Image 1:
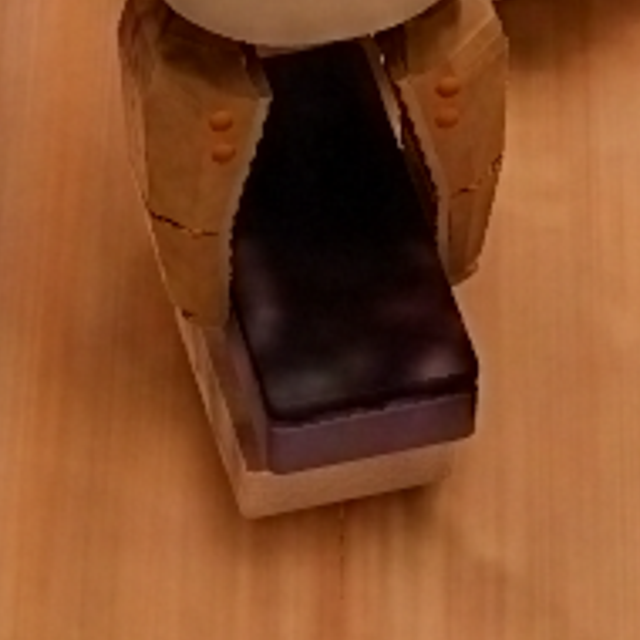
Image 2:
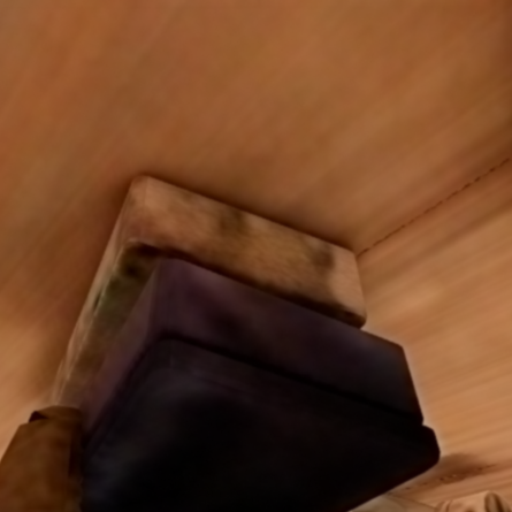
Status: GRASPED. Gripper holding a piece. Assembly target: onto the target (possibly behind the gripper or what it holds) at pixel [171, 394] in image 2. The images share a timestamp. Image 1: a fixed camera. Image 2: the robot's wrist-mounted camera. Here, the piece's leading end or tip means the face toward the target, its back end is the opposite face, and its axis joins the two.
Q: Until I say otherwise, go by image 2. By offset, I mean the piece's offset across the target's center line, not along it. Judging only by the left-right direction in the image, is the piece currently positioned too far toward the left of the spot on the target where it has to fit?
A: No
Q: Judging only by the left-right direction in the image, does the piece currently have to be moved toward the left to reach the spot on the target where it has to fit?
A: Yes
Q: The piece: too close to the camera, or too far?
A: Too far
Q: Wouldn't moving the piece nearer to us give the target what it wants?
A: Yes
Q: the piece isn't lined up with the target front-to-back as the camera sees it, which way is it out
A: back, away from the camera
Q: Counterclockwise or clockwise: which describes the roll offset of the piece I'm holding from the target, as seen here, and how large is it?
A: Clockwise, 2°.
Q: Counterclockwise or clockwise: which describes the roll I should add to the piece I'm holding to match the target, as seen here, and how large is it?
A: Counterclockwise, 2°.
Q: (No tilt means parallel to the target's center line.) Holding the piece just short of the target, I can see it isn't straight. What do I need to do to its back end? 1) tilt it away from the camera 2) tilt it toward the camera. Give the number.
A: 1
